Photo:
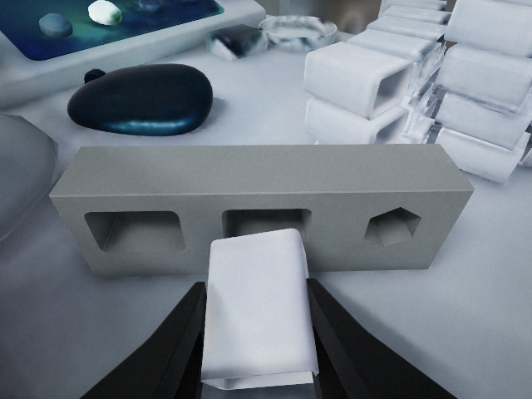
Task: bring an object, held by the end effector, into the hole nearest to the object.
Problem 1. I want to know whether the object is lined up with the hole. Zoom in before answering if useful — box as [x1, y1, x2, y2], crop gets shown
[160, 119, 440, 399]
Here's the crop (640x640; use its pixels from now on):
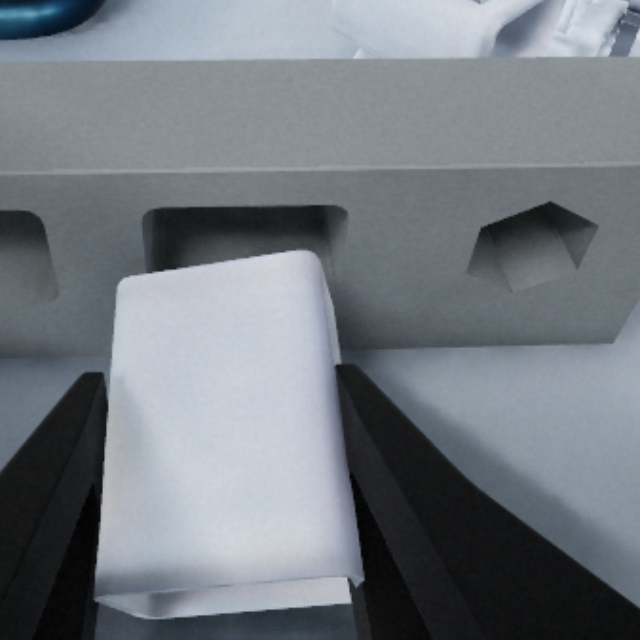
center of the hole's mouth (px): [244, 255]
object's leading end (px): [228, 293]
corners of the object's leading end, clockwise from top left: [112, 276], [316, 244], [334, 308], [155, 334]
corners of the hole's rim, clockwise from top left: [139, 208], [351, 204], [336, 296], [149, 300]
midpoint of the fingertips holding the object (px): [220, 399]
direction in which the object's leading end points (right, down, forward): [-0.04, -0.80, 0.60]
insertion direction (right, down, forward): [-0.04, -0.67, 0.74]
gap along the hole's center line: 8 mm
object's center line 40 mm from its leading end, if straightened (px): [237, 534]
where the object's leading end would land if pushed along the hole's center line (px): [227, 257]

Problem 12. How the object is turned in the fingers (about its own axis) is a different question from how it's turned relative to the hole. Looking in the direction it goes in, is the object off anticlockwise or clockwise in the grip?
anticlockwise

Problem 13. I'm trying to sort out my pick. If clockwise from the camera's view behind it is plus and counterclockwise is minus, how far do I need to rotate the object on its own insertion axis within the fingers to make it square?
14.4°

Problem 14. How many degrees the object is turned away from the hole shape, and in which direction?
14.3° counterclockwise

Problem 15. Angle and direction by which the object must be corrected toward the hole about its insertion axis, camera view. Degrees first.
14.3° clockwise

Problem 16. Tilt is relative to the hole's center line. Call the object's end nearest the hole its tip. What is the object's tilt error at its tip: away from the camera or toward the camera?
The tip is off by 10.6° toward the camera.

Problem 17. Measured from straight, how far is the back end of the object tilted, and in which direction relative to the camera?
10.6°, away from the camera

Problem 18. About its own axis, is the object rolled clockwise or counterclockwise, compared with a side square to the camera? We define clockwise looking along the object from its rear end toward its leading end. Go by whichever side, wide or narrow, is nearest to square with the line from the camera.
counterclockwise
